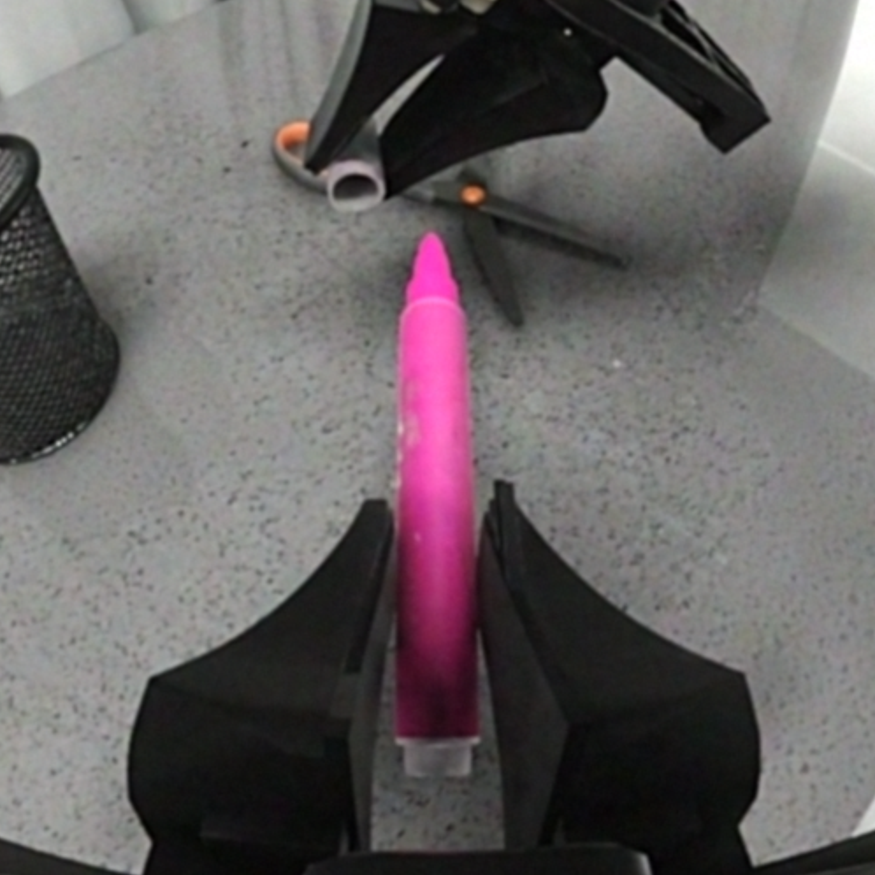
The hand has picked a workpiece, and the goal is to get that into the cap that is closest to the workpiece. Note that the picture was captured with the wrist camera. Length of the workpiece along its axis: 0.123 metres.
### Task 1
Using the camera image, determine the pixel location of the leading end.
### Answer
(431, 236)
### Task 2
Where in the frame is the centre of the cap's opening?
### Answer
(355, 191)
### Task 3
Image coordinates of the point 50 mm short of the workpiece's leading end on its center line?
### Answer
(434, 413)
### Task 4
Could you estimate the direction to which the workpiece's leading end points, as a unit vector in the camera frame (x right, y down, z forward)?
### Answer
[0.00, -0.83, 0.56]
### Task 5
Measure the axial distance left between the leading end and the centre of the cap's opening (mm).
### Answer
15.0 mm
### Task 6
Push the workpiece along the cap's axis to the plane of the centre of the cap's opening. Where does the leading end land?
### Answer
(423, 199)
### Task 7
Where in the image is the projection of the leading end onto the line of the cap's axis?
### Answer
(358, 229)
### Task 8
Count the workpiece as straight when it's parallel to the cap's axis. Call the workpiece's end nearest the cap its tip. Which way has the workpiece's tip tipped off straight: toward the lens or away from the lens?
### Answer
Toward the lens, by 5°.
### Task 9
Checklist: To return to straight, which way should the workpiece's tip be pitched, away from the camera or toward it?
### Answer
The tip should be pitched 5° away from the camera.
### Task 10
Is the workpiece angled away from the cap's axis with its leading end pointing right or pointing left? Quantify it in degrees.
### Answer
right, 7°
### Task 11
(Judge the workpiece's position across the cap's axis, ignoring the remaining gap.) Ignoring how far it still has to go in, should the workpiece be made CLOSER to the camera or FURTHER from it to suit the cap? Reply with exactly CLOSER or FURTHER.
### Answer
CLOSER
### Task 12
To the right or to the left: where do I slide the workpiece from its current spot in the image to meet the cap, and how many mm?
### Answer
To the left, 17.7 mm
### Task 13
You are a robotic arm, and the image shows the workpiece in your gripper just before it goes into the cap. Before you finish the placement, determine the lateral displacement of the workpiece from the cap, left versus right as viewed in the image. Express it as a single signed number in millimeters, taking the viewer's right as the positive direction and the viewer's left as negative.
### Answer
+17.7 mm
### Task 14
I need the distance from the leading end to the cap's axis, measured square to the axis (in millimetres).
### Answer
18.7 mm
